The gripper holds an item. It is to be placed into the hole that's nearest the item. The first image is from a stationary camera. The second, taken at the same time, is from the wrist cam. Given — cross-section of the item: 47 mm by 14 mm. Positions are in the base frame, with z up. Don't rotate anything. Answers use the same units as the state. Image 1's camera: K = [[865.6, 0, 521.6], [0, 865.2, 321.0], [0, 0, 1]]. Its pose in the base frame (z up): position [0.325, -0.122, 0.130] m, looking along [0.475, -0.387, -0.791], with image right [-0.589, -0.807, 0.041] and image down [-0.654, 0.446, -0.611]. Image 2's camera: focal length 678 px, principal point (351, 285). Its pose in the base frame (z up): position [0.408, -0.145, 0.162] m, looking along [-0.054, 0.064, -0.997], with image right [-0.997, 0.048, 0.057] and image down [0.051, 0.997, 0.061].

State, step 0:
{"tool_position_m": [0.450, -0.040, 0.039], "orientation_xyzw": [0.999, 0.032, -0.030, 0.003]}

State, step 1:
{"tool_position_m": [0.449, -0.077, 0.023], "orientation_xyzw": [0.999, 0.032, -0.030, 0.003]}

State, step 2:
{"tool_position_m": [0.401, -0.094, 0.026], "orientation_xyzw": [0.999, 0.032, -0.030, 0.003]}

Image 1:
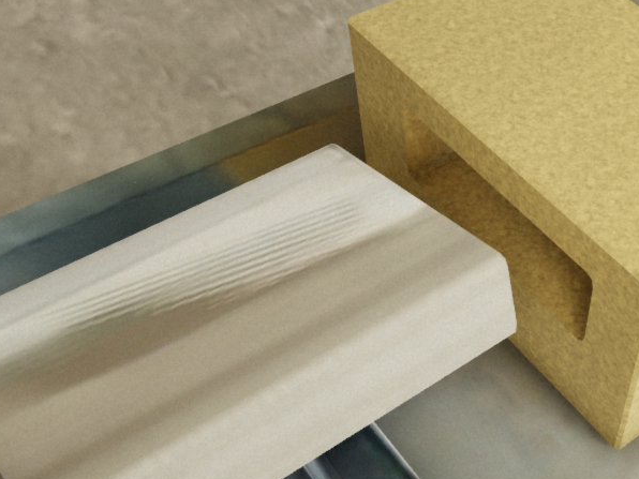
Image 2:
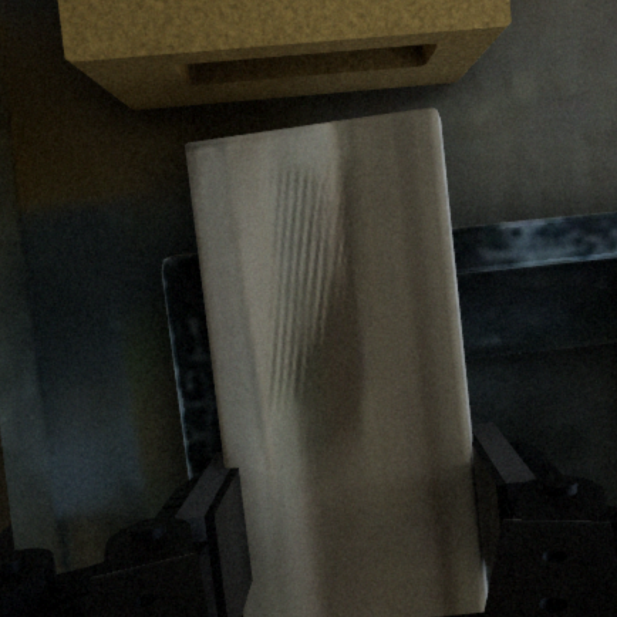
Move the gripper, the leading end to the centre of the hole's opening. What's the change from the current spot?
[0.000, -0.014, -0.006]

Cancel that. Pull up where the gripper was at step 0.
[0.450, -0.040, 0.039]
